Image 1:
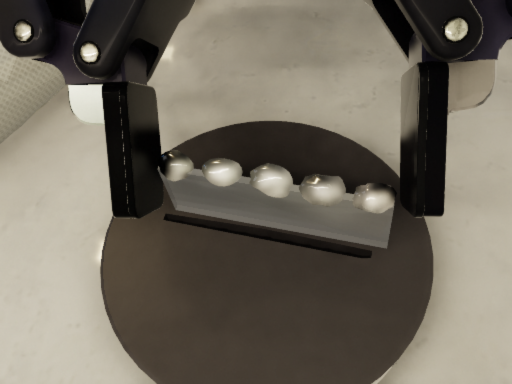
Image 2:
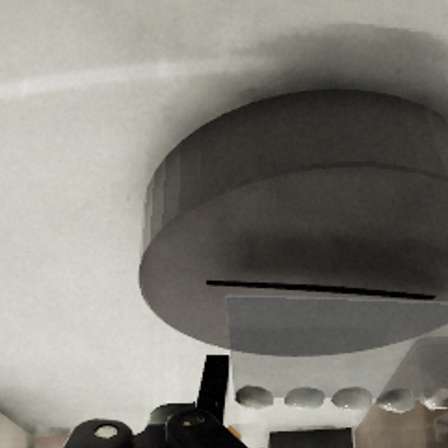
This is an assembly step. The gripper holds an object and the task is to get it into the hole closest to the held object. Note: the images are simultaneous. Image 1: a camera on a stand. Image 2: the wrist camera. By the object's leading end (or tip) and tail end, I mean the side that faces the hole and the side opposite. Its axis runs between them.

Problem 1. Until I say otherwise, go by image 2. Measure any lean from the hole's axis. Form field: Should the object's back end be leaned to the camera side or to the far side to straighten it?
The back end should be leaned 8° to the camera side.
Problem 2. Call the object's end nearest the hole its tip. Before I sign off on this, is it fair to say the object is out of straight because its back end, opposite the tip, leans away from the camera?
Yes
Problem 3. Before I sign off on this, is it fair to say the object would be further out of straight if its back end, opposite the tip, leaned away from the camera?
Yes
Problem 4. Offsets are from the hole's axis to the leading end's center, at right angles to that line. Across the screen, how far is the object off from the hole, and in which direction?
5.4 mm to the right
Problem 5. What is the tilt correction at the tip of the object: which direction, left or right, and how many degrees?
Left, 2°
